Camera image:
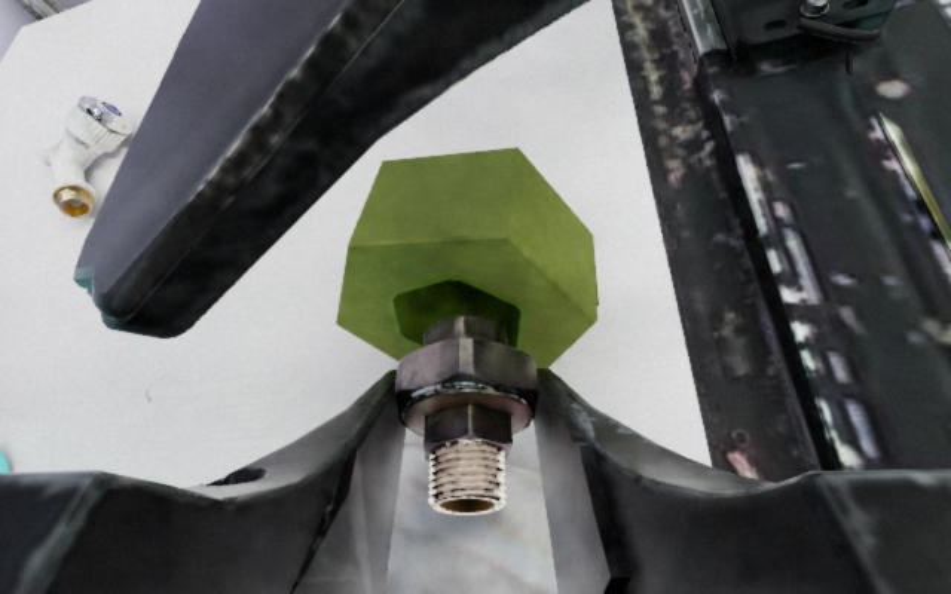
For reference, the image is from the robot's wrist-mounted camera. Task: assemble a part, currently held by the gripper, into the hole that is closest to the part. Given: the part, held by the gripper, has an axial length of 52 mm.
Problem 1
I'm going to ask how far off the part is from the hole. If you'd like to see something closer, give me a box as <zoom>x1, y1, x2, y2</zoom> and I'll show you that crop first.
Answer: <zoom>300, 200, 620, 520</zoom>
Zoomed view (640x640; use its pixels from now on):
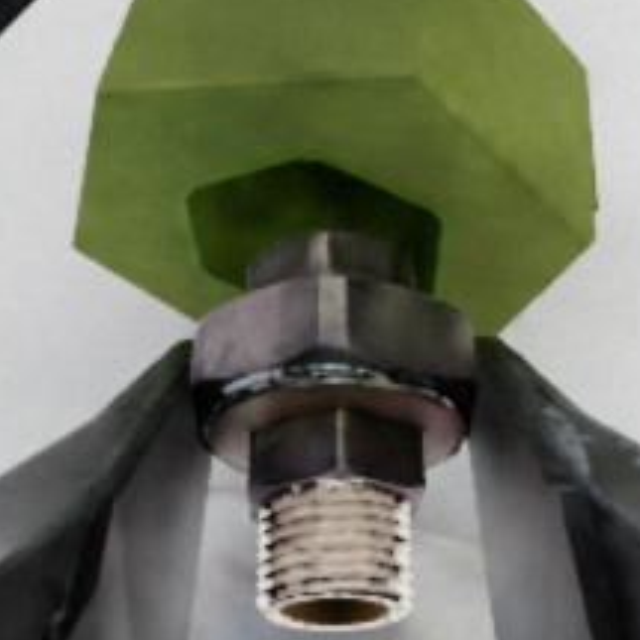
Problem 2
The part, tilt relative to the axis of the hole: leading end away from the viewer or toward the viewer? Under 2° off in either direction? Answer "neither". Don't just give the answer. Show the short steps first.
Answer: If it were straight, the part would be seen about 58° from end-on
It's seen about 57° from end-on
Its back end leans 58 - 57 = 1° toward the viewer, so its leading end points away from the viewer
Final answer: neither
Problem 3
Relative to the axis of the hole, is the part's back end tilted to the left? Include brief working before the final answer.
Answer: Leading end at (334, 271)
50 mm back along its center line: (335, 600)
If it were straight, that would be at (281, 597)
The difference has a component of 53.0 px to the right
At about 7.8 px/mm, that's 53.0 / 7.8 = 6.8 mm
Its back end leans asin(6.8 / 50) = 8° that way, so its leading end points to the left
Final answer: no
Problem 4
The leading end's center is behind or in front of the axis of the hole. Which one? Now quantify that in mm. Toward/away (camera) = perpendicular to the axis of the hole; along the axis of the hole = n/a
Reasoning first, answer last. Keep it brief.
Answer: Leading end at (334, 271), hole at (315, 247)
Gap along the axis ≈ 4.6 mm
Pushed straight in, it lands at (337, 248)
Its miss has a component of 3.2 px toward the viewer
Scale that way ≈ 3.36 px/mm
Offset = 3.2 / 3.36 = 1.0 mm
Final answer: in front, 1.0 mm
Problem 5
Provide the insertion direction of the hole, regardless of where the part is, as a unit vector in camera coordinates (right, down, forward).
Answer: [0.12, -0.78, 0.61]
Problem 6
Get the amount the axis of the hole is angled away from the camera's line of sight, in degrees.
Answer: 56°
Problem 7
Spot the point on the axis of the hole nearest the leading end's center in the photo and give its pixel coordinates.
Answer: (310, 271)
